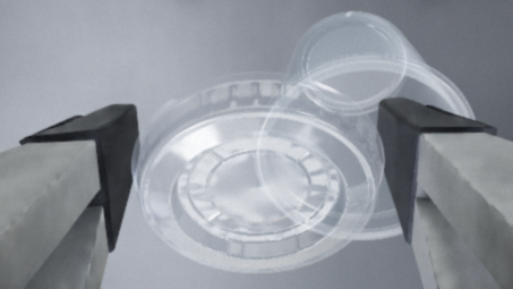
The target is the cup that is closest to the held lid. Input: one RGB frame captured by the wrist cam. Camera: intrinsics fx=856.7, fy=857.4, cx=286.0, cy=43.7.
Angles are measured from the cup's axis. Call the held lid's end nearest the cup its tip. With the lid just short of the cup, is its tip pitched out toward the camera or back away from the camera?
Out toward the camera
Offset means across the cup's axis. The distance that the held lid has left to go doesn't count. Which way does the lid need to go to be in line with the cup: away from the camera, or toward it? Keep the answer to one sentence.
It needs to go away from the camera.
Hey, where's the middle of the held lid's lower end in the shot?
(258, 169)
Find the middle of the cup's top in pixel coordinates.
(366, 155)
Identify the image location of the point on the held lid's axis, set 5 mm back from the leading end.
(259, 189)
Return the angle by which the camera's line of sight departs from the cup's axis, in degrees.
37°
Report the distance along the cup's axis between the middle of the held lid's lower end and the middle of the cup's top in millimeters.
4 mm
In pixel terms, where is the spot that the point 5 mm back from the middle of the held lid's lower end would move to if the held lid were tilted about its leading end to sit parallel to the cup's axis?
(258, 186)
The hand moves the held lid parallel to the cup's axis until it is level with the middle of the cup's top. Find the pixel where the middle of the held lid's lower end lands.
(259, 155)
